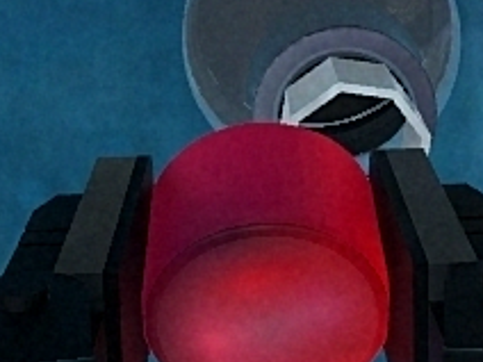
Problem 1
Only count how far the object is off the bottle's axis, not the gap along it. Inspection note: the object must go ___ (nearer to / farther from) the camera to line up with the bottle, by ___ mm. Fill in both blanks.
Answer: Farther from, 6.2 mm
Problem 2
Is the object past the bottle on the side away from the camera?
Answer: No
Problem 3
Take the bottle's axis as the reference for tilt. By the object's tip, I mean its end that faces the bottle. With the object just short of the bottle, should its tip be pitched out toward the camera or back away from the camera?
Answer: Back away from the camera
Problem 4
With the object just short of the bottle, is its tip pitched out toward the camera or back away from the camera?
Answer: Out toward the camera
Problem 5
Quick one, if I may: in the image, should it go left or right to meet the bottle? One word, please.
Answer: right
